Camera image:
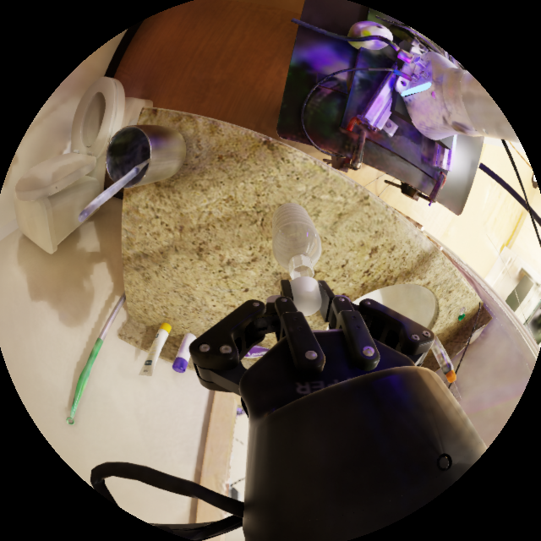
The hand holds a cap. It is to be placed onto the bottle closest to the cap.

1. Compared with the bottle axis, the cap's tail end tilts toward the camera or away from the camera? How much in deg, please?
Away, 7.0°
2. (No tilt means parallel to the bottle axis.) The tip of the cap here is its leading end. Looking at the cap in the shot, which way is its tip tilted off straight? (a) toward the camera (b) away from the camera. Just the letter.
a
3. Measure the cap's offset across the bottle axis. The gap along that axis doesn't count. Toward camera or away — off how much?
4.5 mm away from the camera.
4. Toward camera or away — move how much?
4.5 mm toward the camera.
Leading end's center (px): [302, 288]
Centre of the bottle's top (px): [302, 274]
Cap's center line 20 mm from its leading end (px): [305, 305]
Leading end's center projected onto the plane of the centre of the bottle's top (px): [301, 278]
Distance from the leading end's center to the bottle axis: 4.9 mm
